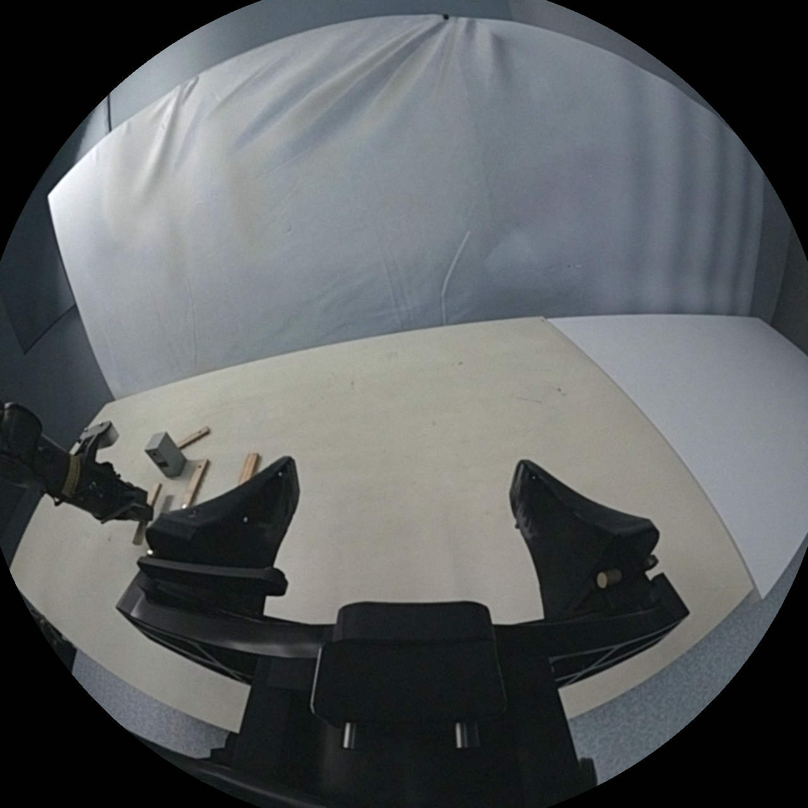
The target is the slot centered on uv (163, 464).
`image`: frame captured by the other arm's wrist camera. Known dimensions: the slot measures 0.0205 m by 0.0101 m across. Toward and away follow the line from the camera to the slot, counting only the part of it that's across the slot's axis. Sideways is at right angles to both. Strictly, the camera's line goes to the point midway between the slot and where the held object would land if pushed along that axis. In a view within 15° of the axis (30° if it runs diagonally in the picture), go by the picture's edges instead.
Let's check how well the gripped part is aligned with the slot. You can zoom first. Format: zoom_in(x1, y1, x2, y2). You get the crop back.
zoom_in(110, 430, 210, 530)
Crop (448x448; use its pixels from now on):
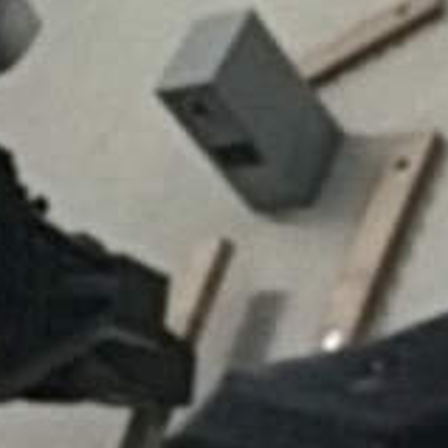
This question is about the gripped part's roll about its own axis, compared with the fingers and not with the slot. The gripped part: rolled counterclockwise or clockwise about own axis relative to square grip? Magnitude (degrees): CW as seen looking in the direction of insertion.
Can't tell exactly from this view: somewhere between 15° clockwise and 13° counterclockwise. A closer look or another angle would help.
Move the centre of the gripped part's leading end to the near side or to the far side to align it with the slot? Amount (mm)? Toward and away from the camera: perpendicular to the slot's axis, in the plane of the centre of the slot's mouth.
7.4 mm to the near side
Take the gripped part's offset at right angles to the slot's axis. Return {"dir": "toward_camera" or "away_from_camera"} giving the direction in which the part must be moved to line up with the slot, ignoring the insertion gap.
{"dir": "toward_camera"}
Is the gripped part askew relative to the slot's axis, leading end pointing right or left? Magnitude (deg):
1° left
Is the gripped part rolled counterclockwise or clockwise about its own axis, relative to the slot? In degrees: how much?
Hard to tell from this view: probably between 13° clockwise and 15° counterclockwise. I'd look again from closer, or from another side.
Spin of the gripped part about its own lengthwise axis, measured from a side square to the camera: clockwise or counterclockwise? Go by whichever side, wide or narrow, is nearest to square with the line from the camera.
clockwise
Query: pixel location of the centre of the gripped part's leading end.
(217, 243)
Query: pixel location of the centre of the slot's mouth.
(238, 155)
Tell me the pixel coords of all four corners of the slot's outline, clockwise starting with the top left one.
(213, 149), (247, 143), (263, 162), (228, 167)
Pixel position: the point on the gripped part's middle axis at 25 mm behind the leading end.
(194, 299)
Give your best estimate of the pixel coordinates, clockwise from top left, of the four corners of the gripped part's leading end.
(197, 241), (223, 233), (237, 246), (210, 253)
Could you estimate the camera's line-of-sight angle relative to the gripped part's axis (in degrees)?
62
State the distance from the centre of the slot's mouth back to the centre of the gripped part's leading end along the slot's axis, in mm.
33.1
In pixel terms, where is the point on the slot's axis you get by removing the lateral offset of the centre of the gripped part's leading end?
(204, 225)
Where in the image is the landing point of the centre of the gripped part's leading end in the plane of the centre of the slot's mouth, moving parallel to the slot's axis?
(249, 174)
